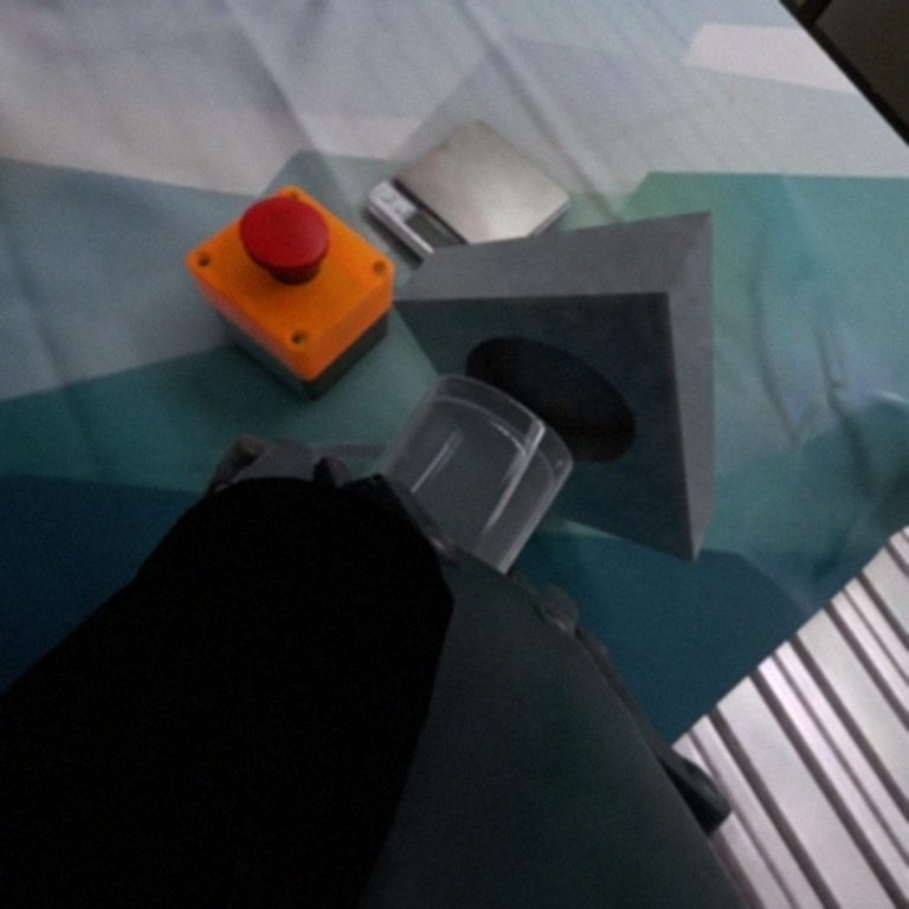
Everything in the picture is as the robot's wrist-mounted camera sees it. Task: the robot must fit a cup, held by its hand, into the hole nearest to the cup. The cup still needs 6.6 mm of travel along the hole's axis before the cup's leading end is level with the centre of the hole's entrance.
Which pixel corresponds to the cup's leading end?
[500, 427]

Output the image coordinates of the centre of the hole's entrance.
[542, 407]

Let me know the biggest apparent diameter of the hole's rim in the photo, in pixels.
187

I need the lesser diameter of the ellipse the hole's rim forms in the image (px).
100

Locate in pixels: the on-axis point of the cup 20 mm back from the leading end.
[475, 464]

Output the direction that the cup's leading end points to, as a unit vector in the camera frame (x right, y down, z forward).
[0.55, -0.80, 0.22]

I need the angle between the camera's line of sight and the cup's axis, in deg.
71

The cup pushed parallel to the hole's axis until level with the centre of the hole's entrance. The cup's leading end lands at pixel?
[507, 416]

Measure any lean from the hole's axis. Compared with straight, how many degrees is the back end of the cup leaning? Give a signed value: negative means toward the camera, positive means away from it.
+7°

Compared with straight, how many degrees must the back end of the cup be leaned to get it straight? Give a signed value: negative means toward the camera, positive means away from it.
-7°

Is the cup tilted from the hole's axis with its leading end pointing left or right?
right

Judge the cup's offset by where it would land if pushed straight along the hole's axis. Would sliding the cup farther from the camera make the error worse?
Yes
